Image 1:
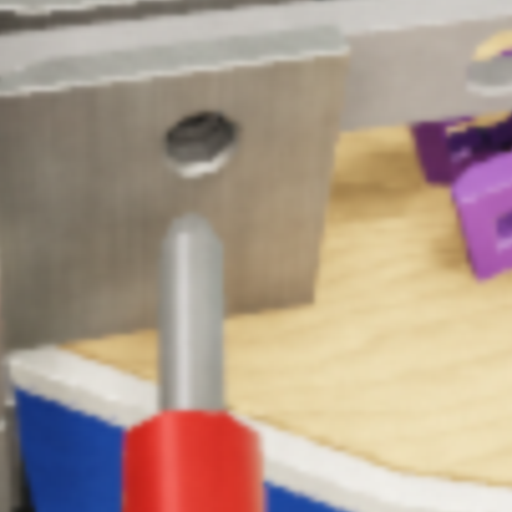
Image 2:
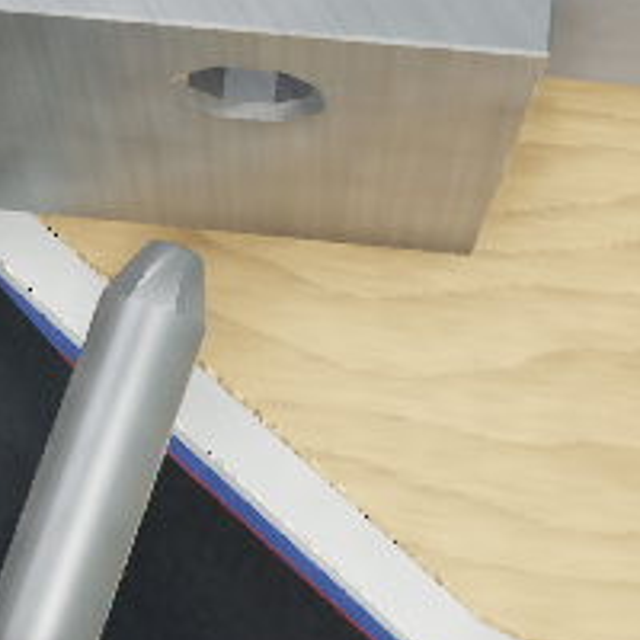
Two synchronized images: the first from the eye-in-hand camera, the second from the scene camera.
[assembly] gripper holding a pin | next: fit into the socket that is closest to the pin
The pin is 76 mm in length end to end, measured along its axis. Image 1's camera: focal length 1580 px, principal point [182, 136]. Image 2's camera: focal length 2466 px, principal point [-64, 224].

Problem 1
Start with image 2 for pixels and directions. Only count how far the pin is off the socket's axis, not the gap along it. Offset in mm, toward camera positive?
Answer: -3.3 mm
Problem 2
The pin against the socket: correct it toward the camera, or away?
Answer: toward the camera
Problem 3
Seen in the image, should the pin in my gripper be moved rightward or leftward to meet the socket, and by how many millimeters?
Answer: Rightward, 4.0 mm
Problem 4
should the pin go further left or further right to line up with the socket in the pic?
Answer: further right
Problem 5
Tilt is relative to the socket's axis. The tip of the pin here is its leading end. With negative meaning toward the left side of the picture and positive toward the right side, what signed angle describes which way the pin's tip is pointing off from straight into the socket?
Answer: +13°
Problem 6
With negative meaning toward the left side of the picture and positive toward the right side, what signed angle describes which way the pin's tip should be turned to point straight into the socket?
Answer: -13°
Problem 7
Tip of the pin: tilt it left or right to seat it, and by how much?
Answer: Left by 13°
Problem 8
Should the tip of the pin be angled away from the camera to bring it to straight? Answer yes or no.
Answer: yes
